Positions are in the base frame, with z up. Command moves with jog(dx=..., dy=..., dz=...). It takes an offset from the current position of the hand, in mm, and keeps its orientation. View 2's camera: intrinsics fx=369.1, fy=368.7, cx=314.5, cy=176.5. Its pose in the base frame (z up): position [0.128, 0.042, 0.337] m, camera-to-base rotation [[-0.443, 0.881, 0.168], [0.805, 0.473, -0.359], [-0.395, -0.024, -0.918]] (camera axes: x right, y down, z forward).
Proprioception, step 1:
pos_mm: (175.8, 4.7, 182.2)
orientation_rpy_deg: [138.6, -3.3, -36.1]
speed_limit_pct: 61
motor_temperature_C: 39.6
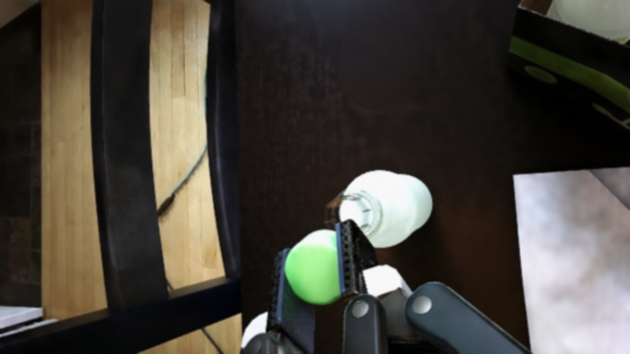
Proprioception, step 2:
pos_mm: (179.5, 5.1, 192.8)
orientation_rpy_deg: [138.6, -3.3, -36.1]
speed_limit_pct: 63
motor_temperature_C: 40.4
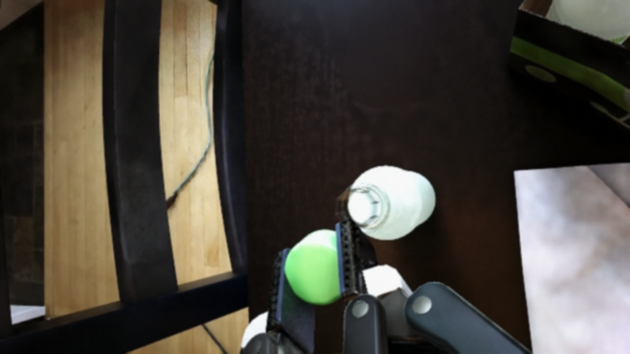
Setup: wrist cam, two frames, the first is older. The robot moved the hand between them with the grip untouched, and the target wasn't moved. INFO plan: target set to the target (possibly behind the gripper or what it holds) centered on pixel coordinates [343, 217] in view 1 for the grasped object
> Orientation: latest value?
[138.6, -3.3, -36.1]
